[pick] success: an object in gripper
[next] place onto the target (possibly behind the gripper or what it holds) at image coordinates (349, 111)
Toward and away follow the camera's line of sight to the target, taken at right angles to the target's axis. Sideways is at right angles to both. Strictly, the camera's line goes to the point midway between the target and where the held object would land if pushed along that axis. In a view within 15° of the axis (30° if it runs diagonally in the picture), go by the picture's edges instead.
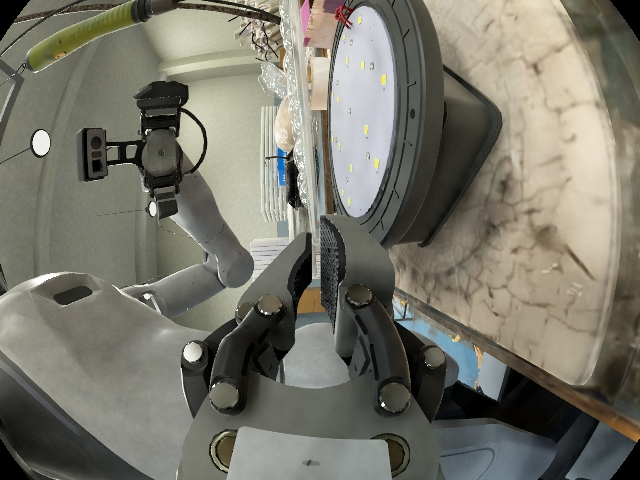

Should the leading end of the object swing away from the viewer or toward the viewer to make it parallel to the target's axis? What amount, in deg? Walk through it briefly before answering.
If it were straight, the object would be seen about 86° from end-on
It's seen about 89° from end-on
Its back end leans 89 - 86 = 3° away from the viewer, so its leading end points toward the viewer
Final answer: Away, 3°
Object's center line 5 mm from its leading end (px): (294,99)
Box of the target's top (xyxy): [329, 6, 392, 217]
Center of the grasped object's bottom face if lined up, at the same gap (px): (301,110)
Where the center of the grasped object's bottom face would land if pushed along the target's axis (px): (350,100)
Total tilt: 6°
